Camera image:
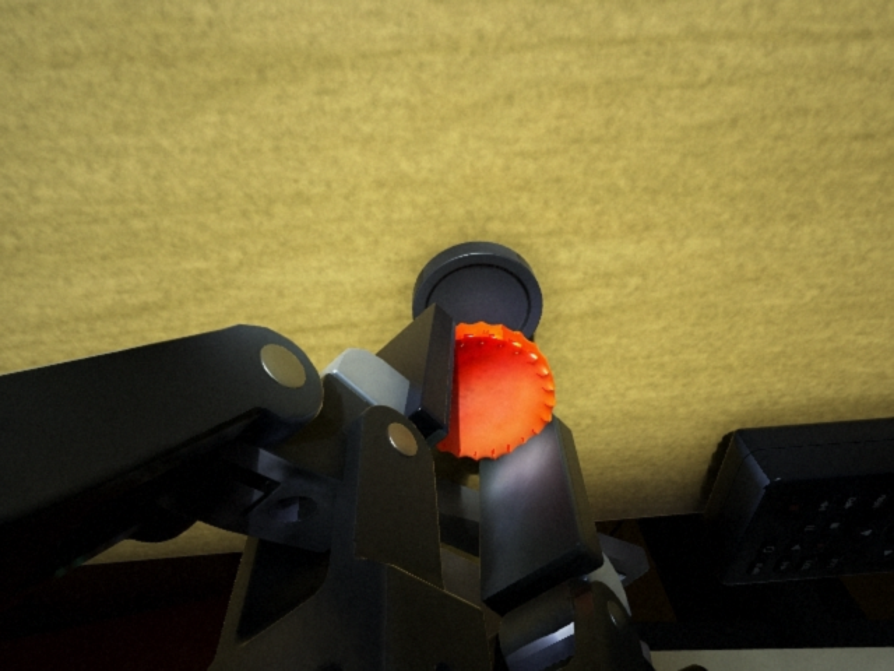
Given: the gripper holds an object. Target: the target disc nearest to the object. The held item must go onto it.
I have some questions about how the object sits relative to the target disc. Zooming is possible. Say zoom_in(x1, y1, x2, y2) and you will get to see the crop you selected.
zoom_in(360, 170, 690, 500)
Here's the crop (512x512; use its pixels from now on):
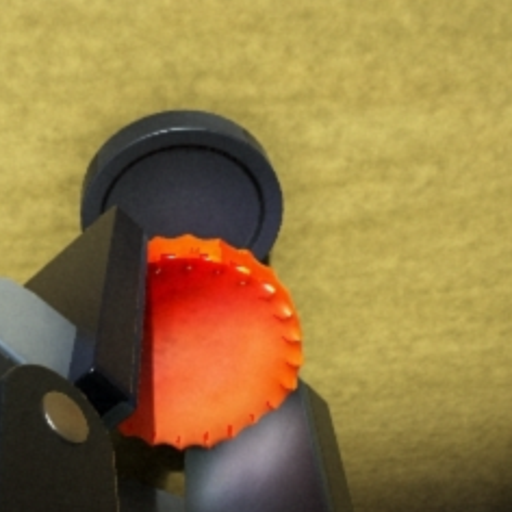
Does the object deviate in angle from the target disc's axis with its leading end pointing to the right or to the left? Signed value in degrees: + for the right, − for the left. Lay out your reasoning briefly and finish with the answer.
Leading end at x=184, y=333
10 mm back along its center line: x=183, y=375
If it were straight, that would be at x=192, y=383
The difference has a component of 7.6 px to the left
At about 7.64 px/mm, that's 7.6 / 7.64 = 1.0 mm
Its rear end leans asin(1.0 / 10) = 6° that way, so its leading end points to the right
Answer: 6
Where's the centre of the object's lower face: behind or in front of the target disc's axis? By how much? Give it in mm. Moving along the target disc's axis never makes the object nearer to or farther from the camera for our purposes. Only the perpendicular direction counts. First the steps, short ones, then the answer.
Leading end at x=184, y=333, target disc at x=182, y=220
Gap along the axis ≈ 19.8 mm
Pushed straight on, it lands at x=170, y=254
Its miss has a component of 31.0 px away from the viewer
Scale that way ≈ 5.2 px/mm
Offset = 31.0 / 5.2 = 6.0 mm
Answer: 6.0 mm behind
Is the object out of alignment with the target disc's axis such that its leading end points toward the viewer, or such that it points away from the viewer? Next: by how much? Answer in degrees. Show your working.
If it were straight, the object would be seen about 41° from end-on
It's seen about 33° from end-on
Its rear end leans 41 - 33 = 8° toward the viewer, so its leading end points away from the viewer
Answer: 8 degrees away
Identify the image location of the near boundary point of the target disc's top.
x=166, y=128
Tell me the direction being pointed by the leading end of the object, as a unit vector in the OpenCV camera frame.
[0.06, -0.47, 0.88]
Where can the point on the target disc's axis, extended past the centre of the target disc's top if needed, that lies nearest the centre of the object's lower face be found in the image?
x=198, y=297
